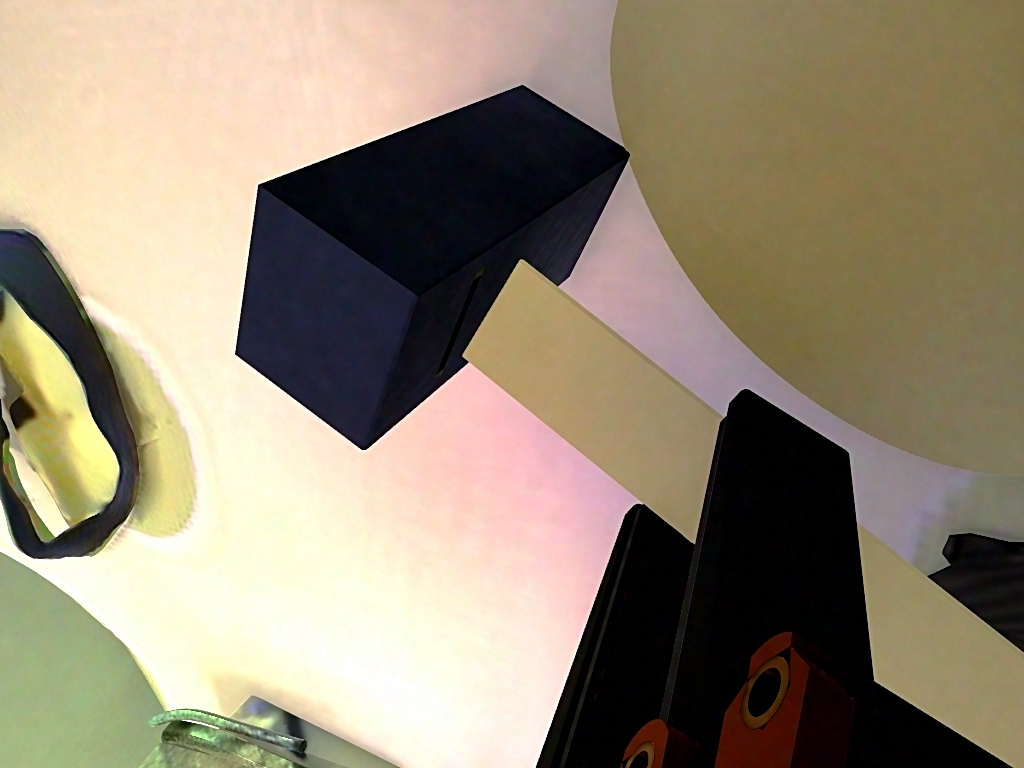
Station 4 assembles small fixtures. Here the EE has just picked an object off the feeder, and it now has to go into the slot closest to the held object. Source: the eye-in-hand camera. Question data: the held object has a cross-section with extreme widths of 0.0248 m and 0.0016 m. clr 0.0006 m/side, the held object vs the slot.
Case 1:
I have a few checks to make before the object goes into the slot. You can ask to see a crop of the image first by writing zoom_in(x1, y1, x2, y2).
zoom_in(360, 130, 790, 560)
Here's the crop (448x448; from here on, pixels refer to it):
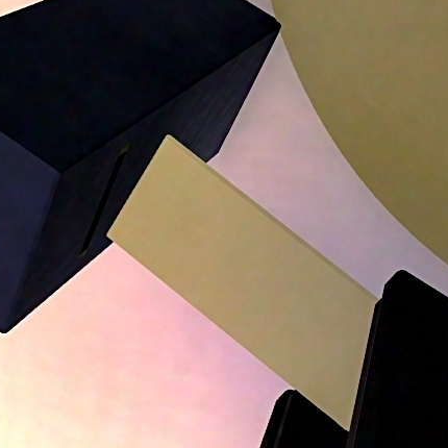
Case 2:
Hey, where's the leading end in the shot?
(135, 186)
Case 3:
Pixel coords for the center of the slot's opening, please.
(102, 205)
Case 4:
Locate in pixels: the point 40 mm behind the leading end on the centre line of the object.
(309, 326)
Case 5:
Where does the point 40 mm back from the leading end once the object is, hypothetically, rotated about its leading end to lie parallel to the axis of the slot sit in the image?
(320, 313)
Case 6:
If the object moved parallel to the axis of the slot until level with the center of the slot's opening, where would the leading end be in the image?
(112, 171)
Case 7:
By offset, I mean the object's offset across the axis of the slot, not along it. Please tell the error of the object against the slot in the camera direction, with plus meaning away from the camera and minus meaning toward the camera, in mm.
-7.0 mm
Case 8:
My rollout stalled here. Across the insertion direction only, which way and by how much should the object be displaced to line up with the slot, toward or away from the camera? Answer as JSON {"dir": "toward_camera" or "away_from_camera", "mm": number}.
{"dir": "away_from_camera", "mm": 7.0}
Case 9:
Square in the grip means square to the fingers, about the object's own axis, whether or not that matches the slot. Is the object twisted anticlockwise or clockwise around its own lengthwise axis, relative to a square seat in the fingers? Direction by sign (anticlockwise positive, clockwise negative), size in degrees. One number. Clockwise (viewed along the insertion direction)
-3
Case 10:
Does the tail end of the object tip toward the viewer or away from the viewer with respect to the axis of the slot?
away
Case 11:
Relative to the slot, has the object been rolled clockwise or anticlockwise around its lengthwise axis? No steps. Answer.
clockwise
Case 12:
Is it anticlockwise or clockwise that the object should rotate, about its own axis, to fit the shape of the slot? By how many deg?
anticlockwise, 6°
